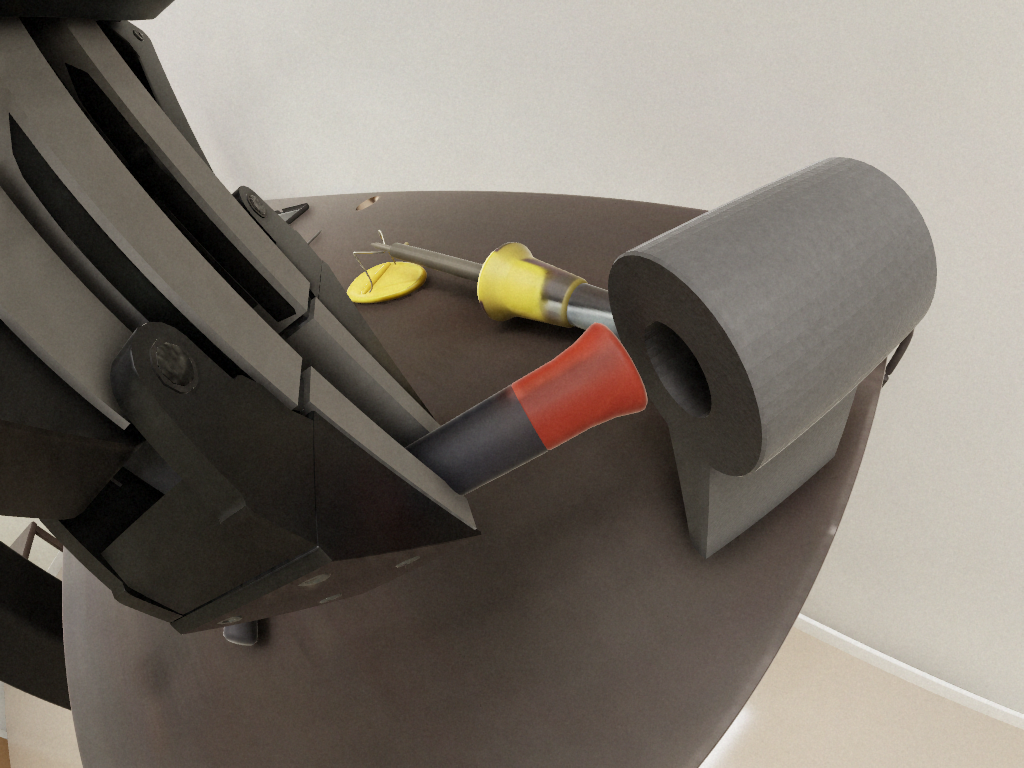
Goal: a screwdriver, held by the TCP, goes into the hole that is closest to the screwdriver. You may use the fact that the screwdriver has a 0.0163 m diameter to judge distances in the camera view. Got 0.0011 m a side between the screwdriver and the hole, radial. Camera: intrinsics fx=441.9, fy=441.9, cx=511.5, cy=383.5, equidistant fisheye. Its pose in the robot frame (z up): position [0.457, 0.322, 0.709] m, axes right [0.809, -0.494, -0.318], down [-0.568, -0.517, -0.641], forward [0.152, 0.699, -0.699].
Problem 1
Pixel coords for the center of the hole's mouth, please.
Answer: (676, 370)
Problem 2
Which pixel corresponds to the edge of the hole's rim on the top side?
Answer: (647, 323)
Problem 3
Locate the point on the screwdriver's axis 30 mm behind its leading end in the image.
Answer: (463, 454)
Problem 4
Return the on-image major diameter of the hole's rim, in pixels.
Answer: 110 px
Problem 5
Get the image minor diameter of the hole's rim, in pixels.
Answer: 41 px
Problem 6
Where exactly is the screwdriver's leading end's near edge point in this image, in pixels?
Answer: (631, 356)
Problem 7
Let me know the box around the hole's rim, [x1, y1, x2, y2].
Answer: [644, 321, 711, 418]
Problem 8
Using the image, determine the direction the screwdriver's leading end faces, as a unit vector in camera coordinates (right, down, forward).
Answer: [0.87, -0.49, -0.04]
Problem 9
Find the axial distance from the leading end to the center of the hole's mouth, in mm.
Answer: 8 mm
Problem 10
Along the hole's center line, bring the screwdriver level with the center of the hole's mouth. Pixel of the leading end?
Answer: (660, 341)
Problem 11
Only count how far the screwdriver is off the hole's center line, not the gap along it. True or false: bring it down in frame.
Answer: True
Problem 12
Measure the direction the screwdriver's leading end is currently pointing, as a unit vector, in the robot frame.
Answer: [0.98, -0.20, 0.07]
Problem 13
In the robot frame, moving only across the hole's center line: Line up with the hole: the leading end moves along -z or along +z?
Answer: -z
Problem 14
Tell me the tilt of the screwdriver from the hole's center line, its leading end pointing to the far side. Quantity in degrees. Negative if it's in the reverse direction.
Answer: -5.2
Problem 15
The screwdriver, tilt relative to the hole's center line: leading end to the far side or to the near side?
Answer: Near side
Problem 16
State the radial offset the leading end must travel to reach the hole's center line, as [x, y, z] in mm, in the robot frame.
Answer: [-0.6, -4.0, -3.8]
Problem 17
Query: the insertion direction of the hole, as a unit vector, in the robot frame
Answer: [0.99, -0.14, 0.00]
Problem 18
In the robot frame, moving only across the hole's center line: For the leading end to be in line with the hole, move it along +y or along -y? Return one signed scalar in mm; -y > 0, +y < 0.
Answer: 4
